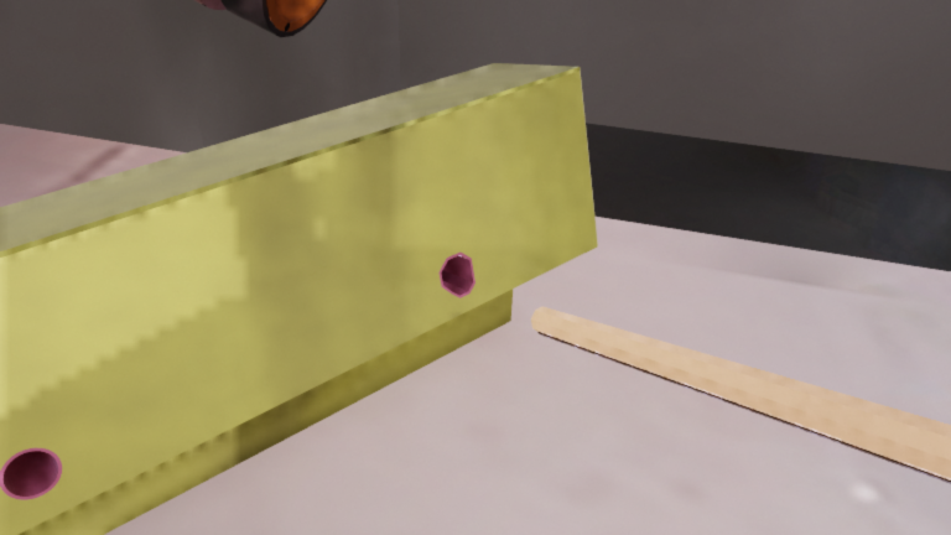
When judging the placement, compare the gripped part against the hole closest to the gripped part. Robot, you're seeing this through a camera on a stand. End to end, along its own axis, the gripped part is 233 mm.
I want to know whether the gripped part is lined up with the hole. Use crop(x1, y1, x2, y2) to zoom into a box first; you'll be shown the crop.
crop(340, 140, 600, 400)
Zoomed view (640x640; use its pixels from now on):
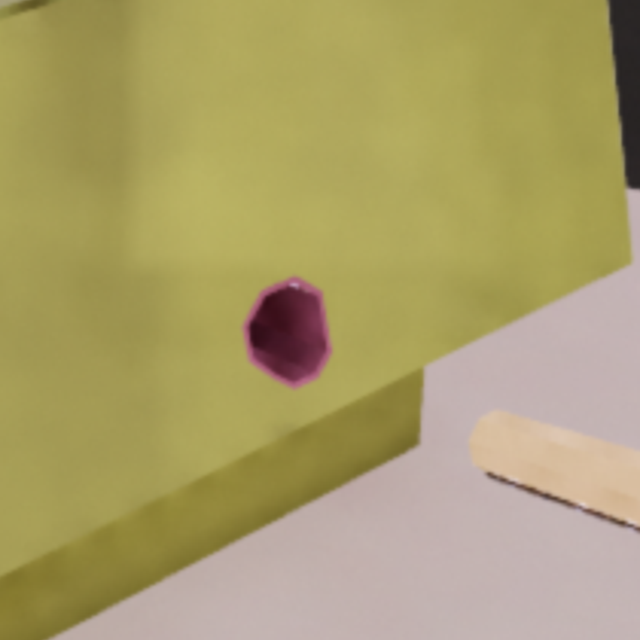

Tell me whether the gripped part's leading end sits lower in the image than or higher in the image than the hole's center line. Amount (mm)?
2 mm lower

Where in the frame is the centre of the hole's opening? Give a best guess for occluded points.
(287, 336)

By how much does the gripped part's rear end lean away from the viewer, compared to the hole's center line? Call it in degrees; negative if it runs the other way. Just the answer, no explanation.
-3

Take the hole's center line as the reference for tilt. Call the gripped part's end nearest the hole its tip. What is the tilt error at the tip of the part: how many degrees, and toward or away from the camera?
3° away from the camera

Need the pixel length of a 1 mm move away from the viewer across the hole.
9.9

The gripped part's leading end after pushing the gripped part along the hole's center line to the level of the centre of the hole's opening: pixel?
(320, 375)

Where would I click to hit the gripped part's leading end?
(492, 447)

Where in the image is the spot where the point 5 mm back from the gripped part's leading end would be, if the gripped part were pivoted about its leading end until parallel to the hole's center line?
(540, 468)

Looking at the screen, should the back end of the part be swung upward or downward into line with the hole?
downward

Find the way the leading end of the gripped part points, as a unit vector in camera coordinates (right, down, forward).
[-0.59, -0.16, 0.79]

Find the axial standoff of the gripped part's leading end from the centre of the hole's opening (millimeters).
20

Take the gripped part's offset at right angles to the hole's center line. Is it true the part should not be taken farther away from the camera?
Yes

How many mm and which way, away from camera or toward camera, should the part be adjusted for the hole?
5 mm toward the camera.
